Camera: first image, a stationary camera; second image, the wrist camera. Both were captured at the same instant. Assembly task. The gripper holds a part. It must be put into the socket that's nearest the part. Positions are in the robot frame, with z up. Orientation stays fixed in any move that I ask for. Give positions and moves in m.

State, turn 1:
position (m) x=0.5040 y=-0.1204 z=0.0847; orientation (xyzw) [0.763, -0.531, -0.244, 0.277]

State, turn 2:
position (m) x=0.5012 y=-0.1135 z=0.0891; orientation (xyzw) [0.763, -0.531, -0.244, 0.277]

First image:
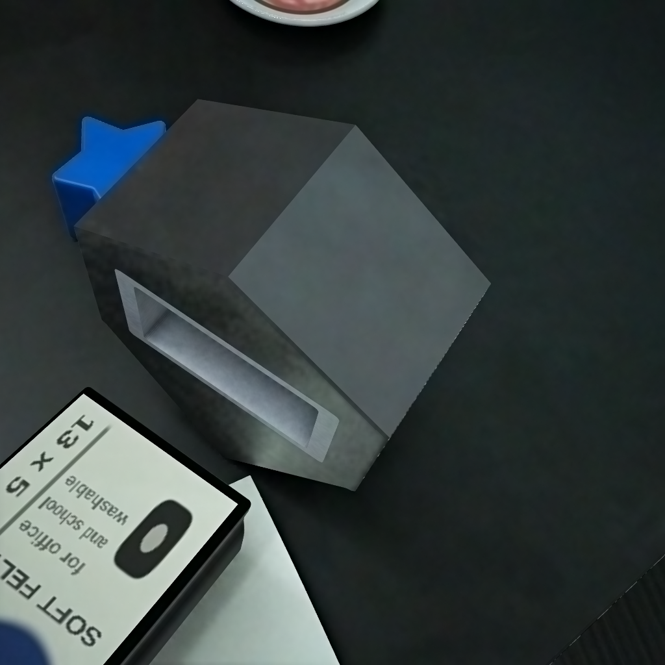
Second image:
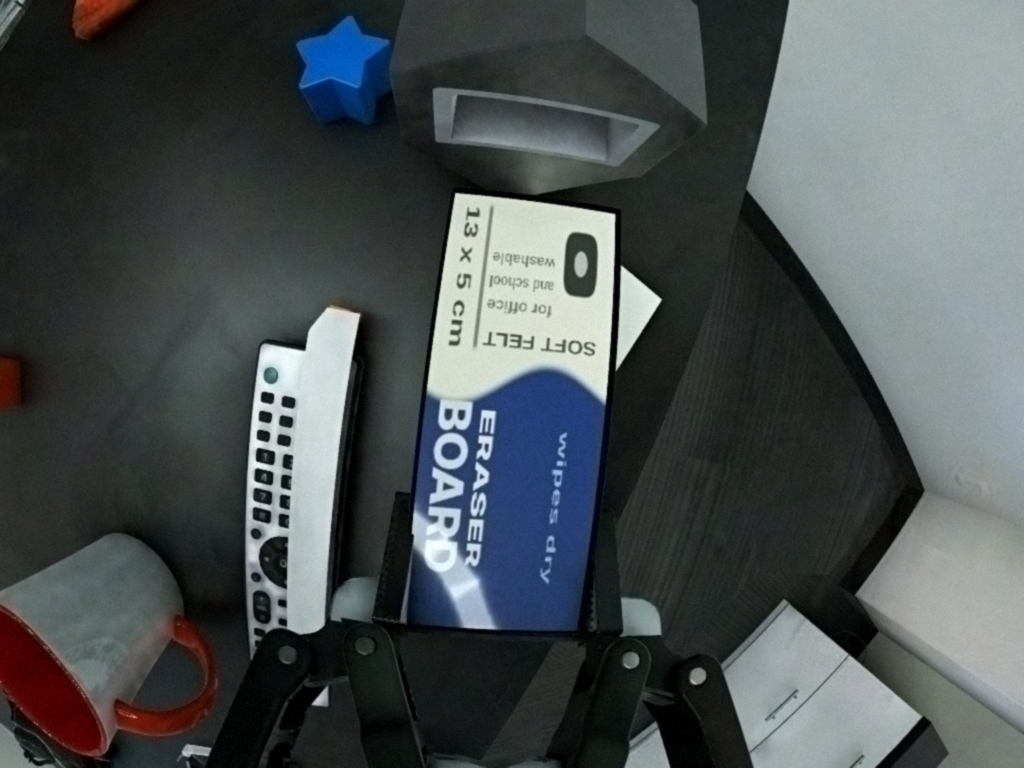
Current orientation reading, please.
[0.763, -0.531, -0.244, 0.277]
